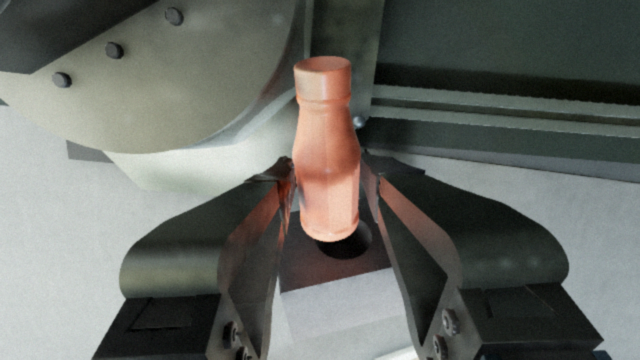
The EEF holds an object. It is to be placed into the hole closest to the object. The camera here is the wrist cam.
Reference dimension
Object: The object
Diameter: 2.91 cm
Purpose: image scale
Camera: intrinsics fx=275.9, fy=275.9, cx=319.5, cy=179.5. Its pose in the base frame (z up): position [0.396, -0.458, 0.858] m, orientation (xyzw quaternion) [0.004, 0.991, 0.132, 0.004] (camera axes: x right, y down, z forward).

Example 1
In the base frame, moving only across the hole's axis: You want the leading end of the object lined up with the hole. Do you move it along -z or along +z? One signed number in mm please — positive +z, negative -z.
+1
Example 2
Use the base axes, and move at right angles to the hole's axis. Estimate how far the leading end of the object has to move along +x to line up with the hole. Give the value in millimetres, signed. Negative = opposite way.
-7
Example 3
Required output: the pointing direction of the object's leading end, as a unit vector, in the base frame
[-0.05, 0.92, -0.39]
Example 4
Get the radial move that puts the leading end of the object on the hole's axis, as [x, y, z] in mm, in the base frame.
[-6.6, 0.0, 0.7]
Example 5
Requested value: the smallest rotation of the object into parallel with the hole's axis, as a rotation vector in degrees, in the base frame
[0, 0, 0]
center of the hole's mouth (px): (343, 235)
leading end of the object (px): (329, 220)
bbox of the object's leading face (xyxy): [301, 200, 358, 243]
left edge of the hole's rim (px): (314, 236)
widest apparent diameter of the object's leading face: 57 px
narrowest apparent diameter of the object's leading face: 42 px
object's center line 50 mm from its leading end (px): (324, 132)
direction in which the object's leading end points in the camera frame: [0.06, 0.78, 0.62]
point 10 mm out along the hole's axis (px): (342, 222)
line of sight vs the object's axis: 43°
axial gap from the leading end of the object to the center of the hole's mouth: 11 mm
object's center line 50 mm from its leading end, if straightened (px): (325, 131)
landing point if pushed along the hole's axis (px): (330, 235)
